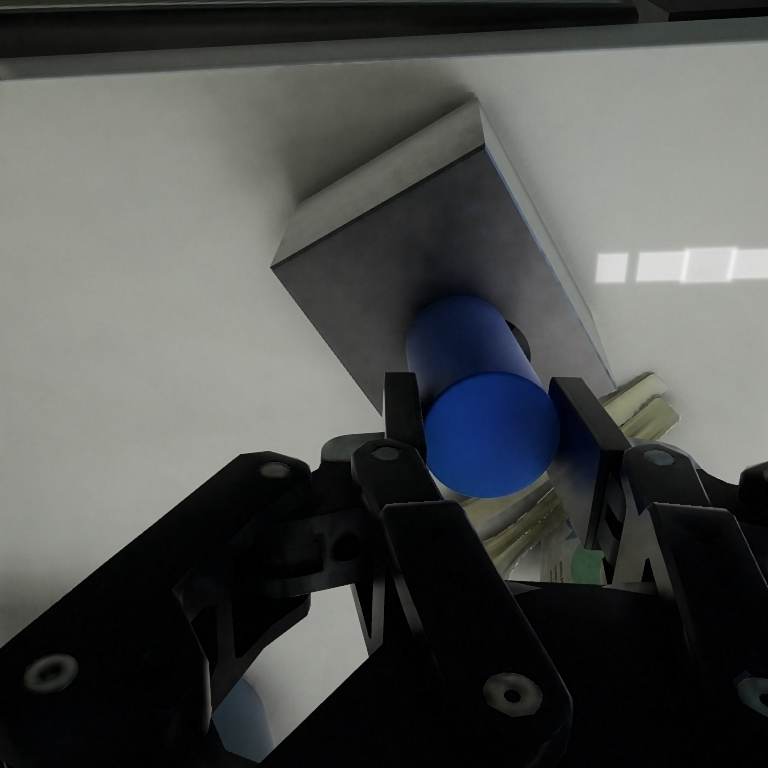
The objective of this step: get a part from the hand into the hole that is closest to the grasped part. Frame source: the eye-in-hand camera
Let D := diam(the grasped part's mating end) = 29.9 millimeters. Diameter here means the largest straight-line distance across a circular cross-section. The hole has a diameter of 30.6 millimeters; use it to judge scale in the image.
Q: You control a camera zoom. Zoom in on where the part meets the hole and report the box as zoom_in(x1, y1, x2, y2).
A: zoom_in(220, 210, 680, 670)
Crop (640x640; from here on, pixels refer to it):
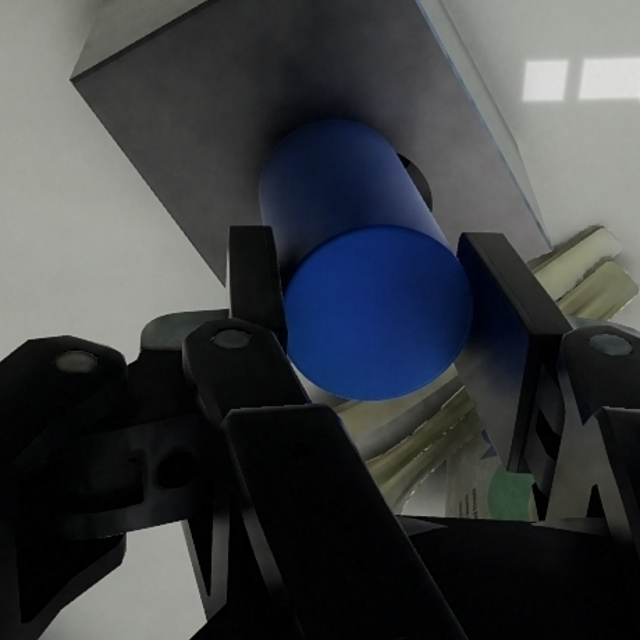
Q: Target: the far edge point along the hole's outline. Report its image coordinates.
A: (361, 268)
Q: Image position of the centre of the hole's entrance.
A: (358, 209)
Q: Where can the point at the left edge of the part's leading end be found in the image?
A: (258, 196)
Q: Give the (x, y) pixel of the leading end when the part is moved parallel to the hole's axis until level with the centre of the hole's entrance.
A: (330, 181)
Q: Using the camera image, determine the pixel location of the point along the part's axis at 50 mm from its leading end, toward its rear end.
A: (365, 292)
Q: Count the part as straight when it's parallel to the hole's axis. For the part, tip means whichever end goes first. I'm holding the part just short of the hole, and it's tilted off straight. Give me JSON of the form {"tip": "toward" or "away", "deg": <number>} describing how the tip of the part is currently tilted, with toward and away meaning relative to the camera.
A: {"tip": "away", "deg": 11}
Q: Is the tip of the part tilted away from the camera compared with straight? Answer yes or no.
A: yes
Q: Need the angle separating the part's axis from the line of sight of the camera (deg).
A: 20 deg
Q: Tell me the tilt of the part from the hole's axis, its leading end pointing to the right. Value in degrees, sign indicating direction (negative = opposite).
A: -6
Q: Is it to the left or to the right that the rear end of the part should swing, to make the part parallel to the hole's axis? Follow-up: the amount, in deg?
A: left, 6 deg
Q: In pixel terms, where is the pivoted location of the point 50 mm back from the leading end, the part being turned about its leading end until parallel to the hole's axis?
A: (337, 345)
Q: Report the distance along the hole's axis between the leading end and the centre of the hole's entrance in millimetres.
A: 3.1 mm
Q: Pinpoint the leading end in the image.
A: (331, 189)
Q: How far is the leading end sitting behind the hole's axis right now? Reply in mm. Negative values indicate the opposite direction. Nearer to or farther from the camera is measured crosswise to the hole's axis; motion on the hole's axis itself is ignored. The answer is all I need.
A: -7.1
